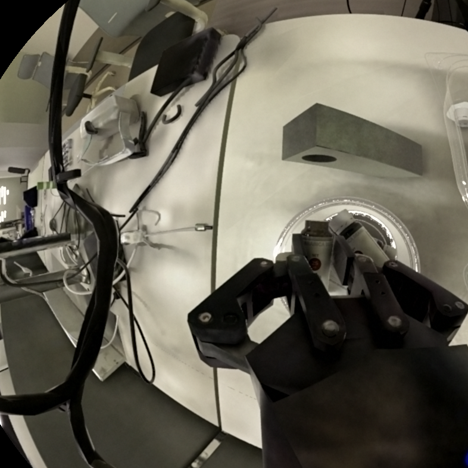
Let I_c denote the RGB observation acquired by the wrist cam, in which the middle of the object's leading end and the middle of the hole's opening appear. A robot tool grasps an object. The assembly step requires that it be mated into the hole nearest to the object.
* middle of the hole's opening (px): (319, 158)
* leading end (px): (317, 220)
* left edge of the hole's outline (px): (301, 158)
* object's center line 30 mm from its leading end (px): (314, 260)
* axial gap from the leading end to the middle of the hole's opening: 0.0448 m
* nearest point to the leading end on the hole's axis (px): (316, 220)
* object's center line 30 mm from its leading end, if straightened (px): (314, 260)
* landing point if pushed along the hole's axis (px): (319, 160)
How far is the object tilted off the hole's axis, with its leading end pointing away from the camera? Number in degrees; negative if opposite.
0
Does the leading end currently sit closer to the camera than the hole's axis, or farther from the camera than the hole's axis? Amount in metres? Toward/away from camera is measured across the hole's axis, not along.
Can't tell exactly from this view: probably between 0.0010 m farther and 0.0150 m farther. A closer look or another angle would help.
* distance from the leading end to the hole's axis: 0.0071 m
